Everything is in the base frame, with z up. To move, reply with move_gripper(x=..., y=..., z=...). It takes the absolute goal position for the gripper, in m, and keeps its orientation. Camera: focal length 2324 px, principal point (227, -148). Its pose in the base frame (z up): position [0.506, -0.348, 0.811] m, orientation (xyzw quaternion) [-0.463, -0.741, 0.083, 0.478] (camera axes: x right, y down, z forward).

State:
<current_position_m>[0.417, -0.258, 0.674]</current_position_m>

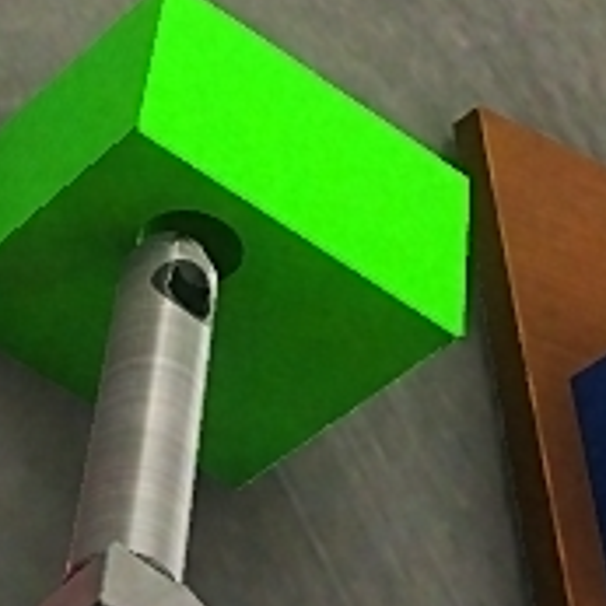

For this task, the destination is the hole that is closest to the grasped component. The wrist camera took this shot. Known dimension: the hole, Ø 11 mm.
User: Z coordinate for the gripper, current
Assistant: 0.674
